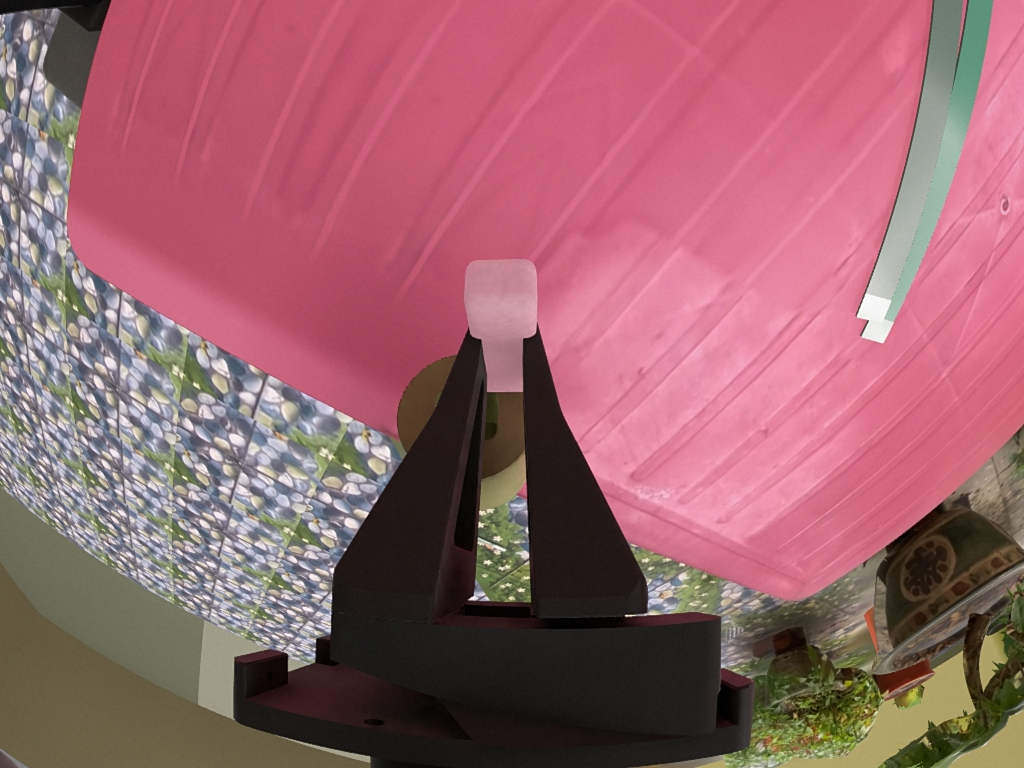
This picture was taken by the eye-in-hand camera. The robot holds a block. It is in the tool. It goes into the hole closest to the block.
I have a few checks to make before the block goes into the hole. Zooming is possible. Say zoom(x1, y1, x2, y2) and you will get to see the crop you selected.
zoom(330, 190, 610, 470)
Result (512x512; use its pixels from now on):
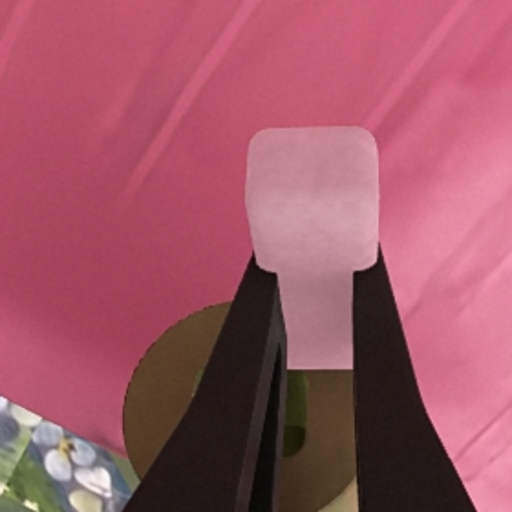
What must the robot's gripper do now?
Twist the block 2° clockwise, as seen from its back end. Shift the block 1.51 cm to the left and 0.51 cm nearer to the camera. Then guide it straight in.
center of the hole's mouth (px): (248, 408)
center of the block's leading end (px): (324, 338)
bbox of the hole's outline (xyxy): [189, 362, 308, 457]
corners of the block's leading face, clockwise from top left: (279, 306), (369, 305), (371, 371), (277, 372)
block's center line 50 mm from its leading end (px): (311, 159)
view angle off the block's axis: 27°
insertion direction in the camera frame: [0.00, 0.46, 0.89]
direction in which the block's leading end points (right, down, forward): [0.03, 0.43, 0.90]
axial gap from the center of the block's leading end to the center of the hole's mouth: 1.48 cm
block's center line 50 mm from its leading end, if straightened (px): (320, 151)
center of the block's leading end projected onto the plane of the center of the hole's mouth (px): (325, 375)
